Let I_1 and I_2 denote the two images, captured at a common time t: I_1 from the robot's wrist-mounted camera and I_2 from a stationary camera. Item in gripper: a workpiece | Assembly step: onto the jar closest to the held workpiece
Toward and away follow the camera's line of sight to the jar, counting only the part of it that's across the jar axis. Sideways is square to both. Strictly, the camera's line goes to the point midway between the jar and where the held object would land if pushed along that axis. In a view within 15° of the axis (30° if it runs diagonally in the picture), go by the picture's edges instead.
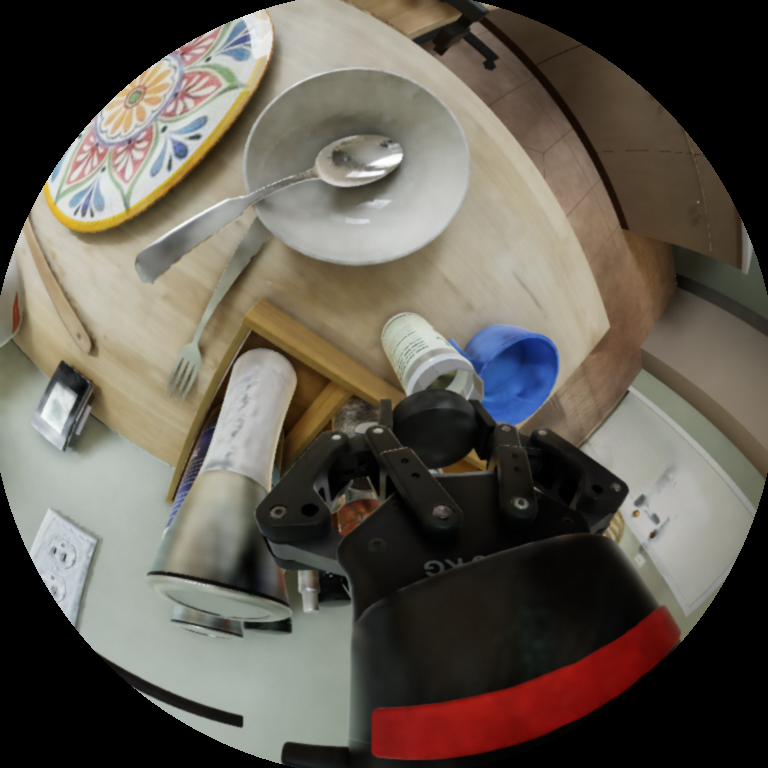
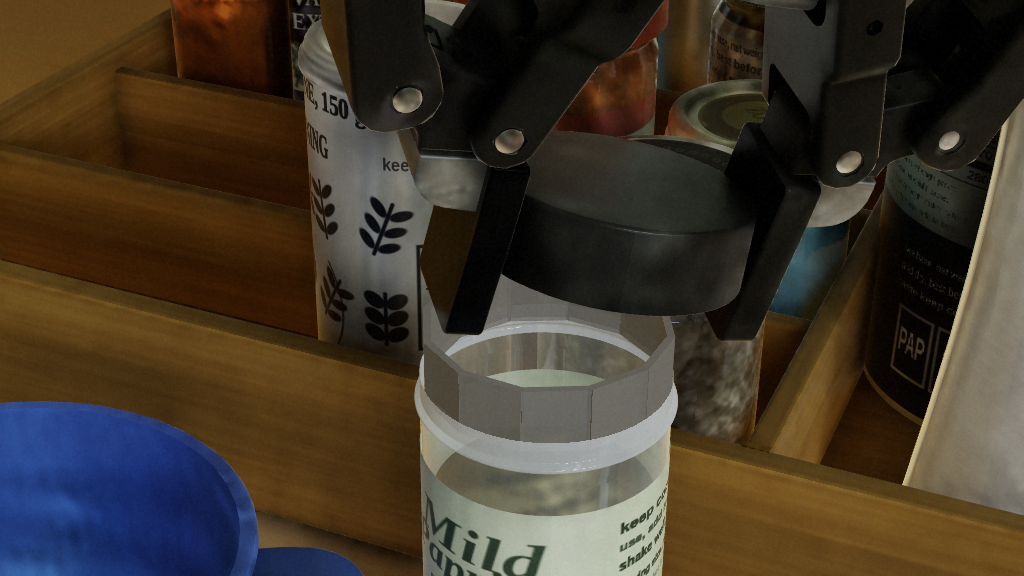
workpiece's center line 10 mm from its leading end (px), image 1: (433, 435)
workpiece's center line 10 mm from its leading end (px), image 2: (614, 205)
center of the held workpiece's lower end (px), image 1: (431, 423)
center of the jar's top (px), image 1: (452, 400)
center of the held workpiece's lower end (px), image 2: (603, 256)
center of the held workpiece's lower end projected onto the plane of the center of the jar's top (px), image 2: (602, 281)
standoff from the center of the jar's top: 5.4 mm
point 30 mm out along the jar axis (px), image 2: (550, 169)
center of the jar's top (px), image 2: (547, 322)
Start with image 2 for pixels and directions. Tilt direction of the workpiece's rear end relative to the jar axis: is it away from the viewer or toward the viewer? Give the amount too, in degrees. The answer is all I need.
7.6° away
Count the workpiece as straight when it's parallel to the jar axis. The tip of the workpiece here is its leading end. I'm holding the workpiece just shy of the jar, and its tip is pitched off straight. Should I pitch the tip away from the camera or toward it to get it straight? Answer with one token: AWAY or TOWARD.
AWAY
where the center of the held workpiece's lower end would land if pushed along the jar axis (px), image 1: (428, 417)
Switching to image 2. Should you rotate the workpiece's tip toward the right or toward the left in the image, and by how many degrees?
Toward the right, 9.3°
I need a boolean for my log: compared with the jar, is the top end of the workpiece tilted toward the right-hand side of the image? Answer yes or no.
yes
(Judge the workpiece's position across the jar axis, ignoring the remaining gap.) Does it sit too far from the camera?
Yes.
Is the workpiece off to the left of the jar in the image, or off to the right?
It's off to the right.
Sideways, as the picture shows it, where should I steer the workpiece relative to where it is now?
Further left
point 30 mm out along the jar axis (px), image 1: (474, 433)
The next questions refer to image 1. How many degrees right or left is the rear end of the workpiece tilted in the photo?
11.7° left.
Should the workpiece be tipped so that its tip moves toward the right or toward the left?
Its tip should move toward the left.
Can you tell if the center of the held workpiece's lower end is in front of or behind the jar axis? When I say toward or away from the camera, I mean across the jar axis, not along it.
behind
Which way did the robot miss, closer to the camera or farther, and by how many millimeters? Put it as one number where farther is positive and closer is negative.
+1.3 mm
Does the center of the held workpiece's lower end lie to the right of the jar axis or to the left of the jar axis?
left
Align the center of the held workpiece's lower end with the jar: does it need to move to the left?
no
